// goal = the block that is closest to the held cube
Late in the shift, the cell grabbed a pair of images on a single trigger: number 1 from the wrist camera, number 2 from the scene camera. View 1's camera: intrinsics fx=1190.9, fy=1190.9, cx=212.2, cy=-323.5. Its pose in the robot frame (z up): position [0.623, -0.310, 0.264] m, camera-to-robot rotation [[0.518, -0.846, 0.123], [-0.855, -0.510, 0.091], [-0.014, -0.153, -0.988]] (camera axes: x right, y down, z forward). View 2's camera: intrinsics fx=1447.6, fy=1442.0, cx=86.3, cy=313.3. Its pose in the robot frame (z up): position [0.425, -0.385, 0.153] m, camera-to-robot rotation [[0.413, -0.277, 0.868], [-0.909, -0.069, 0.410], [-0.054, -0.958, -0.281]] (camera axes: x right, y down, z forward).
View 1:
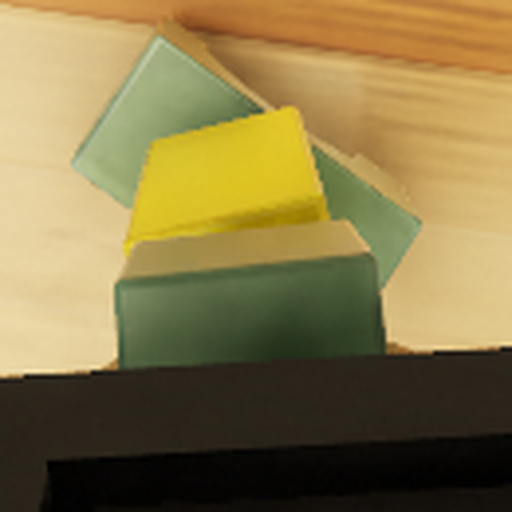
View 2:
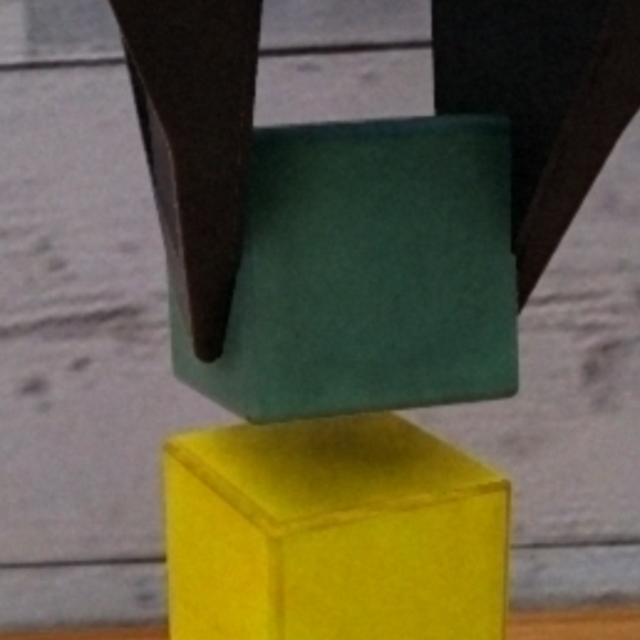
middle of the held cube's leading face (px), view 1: (252, 351)
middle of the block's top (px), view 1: (246, 326)
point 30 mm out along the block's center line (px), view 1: (249, 431)
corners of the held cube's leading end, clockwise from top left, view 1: (130, 240), (350, 217), (381, 468), (148, 494)
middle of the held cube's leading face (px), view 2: (334, 390)
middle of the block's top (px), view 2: (328, 454)
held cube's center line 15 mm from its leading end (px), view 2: (329, 254)
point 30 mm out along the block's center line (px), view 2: (326, 190)
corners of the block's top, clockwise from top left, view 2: (159, 435), (373, 395), (515, 476), (271, 528)
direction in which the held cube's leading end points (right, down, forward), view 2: [0.06, 0.99, 0.13]
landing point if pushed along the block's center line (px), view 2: (335, 455)
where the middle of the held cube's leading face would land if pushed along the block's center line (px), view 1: (251, 328)
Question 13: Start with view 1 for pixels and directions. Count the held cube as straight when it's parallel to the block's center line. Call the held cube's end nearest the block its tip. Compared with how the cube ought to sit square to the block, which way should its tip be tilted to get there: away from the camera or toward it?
Toward it
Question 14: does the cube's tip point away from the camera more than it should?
yes
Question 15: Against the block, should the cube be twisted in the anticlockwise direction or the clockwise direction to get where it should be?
anticlockwise
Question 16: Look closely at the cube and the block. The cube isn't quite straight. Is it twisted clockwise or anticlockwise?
clockwise
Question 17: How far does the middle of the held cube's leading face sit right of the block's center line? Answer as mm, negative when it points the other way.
+0.7
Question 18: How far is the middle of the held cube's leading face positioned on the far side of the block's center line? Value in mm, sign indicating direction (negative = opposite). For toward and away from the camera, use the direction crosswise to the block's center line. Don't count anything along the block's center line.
+0.3
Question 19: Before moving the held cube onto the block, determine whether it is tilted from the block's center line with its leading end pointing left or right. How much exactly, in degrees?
1° left
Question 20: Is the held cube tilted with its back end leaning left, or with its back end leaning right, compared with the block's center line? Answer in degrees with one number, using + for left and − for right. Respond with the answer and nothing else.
-1
